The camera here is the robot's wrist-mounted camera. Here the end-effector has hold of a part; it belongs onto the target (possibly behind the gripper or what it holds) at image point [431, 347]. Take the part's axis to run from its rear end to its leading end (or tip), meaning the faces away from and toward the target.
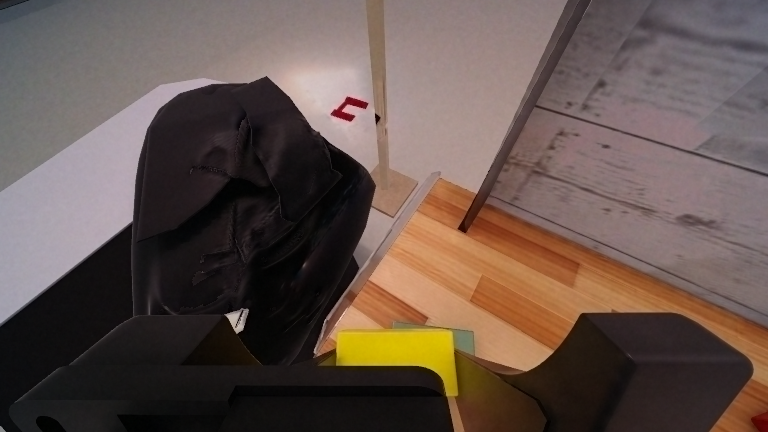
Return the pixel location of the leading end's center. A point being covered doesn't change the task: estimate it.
[394, 355]
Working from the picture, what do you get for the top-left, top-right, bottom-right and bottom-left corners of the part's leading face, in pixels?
[345, 329], [442, 328], [447, 383], [343, 383]
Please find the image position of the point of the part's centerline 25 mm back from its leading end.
[395, 361]
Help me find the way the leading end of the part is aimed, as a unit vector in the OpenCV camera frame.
[0.02, 0.37, 0.93]
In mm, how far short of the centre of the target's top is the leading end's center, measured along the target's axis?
Unclear from nearly end-on: roughly 24 to 46 mm. A side view would help.
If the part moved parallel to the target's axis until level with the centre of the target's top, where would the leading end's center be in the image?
[395, 357]
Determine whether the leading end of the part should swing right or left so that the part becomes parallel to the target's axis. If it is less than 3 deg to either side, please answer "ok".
ok
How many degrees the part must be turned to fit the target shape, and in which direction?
7° clockwise
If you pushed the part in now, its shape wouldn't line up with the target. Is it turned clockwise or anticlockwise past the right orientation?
It's turned anticlockwise past it.
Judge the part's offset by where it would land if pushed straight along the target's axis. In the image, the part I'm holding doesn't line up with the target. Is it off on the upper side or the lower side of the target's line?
lower
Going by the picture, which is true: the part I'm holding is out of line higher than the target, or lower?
lower
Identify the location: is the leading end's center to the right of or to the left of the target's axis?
Left
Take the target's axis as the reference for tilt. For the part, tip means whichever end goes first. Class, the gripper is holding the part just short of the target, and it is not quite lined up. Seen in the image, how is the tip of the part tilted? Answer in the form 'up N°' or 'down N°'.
up 10°
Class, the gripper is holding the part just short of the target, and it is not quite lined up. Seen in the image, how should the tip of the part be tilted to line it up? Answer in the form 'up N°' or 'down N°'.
down 10°
